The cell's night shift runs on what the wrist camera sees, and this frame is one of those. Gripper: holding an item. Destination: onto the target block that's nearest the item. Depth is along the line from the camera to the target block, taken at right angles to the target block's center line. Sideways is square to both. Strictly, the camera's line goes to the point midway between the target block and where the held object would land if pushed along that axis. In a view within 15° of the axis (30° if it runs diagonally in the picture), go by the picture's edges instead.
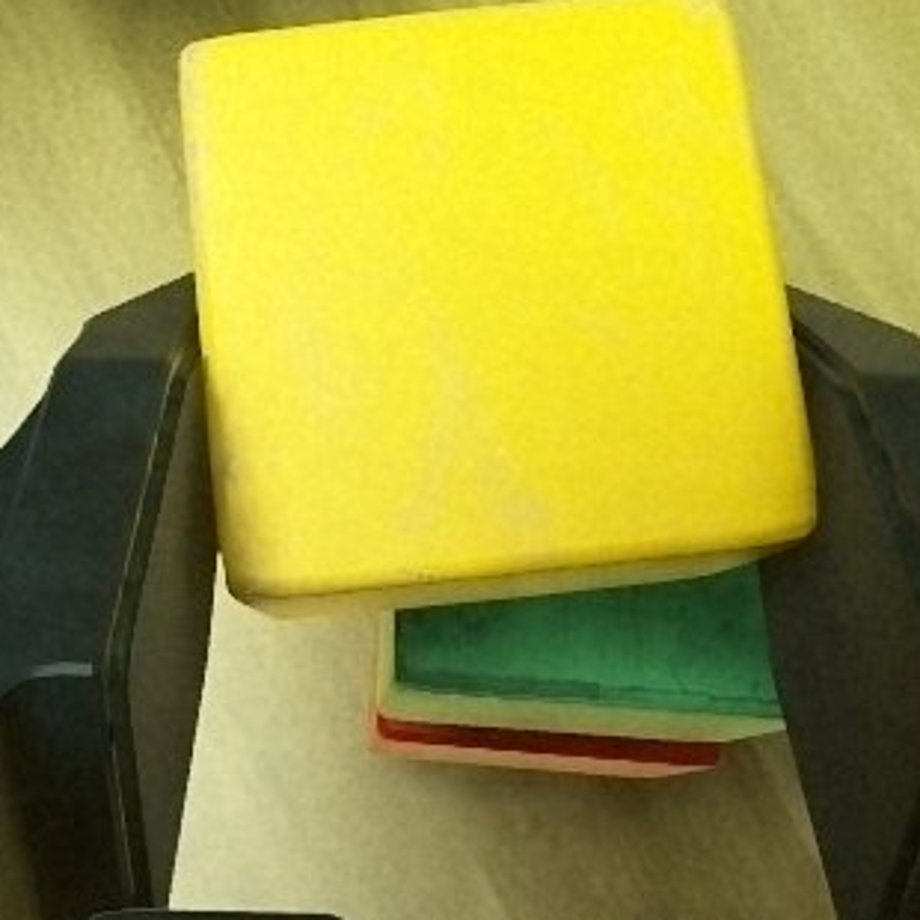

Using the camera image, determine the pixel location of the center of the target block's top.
(617, 484)
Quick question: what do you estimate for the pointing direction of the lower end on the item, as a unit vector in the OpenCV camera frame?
[0.04, 0.24, 0.97]
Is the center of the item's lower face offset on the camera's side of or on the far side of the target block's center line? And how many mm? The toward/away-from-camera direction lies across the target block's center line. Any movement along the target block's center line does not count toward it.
0.4 mm to the far side
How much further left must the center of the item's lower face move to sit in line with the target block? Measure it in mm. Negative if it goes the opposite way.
-17.1
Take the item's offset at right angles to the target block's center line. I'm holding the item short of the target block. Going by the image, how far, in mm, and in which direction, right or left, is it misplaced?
17.1 mm, left
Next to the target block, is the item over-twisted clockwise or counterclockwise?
counterclockwise
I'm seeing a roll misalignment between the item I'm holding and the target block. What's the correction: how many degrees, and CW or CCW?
10° CW
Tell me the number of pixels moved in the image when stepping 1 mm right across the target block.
10.9
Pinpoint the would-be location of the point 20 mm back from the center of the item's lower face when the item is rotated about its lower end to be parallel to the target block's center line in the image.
(483, 316)
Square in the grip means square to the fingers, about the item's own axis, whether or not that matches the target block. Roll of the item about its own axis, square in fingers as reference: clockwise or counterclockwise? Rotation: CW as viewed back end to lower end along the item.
Counterclockwise
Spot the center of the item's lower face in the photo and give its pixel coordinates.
(462, 383)
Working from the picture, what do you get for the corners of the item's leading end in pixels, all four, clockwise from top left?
(230, 203), (643, 157), (710, 577), (268, 624)
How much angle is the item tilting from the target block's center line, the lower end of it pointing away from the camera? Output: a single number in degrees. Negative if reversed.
6
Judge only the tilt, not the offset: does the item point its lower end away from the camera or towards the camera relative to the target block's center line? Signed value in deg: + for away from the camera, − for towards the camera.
6
